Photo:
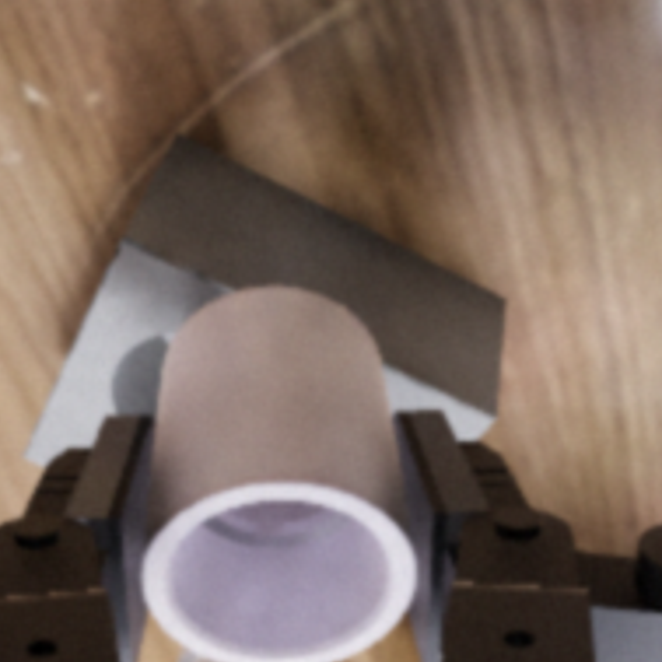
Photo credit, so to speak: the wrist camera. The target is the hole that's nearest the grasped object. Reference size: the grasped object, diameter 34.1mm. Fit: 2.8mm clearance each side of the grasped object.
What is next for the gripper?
Swing the grasped object's back end 10° to the left and 13° away from the viewer, pivoting on its leading end. Shift the grasped object 7.4 mm to the left and 29.4 mm away from the viewer. Then push it straight in.
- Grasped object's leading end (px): x=272, y=379
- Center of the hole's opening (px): x=214, y=413
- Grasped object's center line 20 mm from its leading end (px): x=275, y=462
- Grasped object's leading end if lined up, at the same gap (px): x=192, y=477
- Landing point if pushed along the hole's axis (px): x=292, y=313
